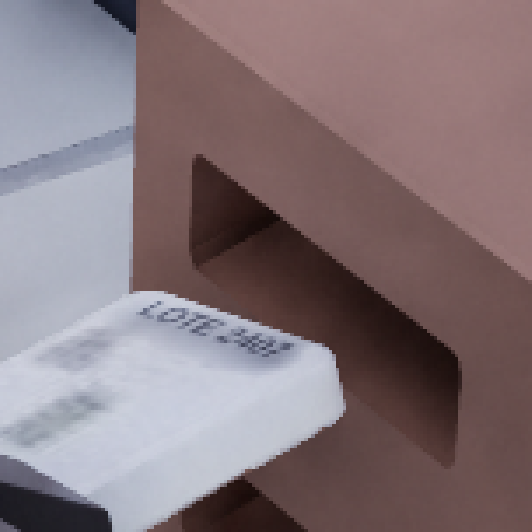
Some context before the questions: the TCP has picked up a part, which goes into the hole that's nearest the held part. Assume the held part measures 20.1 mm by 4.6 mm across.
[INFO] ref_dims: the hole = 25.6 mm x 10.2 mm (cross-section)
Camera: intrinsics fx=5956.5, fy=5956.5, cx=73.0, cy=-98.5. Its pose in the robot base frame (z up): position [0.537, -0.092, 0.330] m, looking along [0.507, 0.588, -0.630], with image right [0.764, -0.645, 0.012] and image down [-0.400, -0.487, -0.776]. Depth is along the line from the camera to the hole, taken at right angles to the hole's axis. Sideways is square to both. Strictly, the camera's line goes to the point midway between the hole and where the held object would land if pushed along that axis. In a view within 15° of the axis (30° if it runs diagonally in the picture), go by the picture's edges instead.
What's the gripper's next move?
Twist the part 22° clockwise, as seen from its rear end. Then push it straight in.
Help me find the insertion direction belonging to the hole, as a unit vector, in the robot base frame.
[1.00, 0.00, 0.00]
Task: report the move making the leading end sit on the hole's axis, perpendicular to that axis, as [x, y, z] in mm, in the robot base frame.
[0.0, -0.4, 0.0]
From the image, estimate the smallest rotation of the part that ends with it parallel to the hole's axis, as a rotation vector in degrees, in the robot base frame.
[0, -2, 0]
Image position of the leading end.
(249,346)
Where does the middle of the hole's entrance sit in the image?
(322,309)
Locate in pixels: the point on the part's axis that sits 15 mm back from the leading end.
(70,445)
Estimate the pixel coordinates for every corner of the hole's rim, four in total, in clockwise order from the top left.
(193,148), (462,358), (454,474), (189,263)
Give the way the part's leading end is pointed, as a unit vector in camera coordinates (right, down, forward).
[0.76, -0.37, 0.53]
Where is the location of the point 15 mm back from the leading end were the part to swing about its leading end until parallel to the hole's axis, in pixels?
(69,451)
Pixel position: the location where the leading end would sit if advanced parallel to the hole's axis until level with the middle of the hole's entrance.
(317,306)
